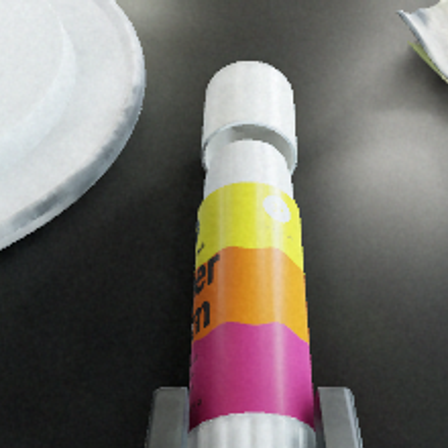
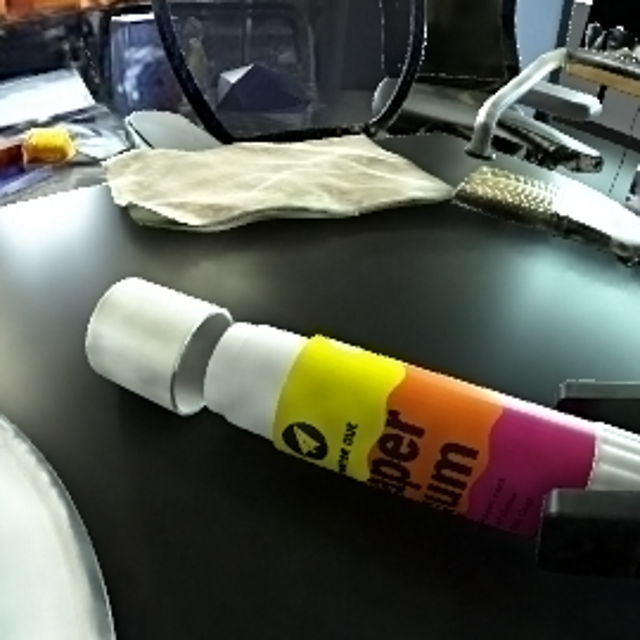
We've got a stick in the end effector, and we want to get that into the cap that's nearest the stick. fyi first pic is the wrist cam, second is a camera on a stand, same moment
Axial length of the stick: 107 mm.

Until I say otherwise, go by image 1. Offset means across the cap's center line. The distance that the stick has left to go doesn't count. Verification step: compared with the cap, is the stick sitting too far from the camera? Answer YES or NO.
NO
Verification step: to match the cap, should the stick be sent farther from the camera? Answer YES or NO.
YES
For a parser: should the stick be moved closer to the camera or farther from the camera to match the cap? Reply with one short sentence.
It should be moved farther from the camera.
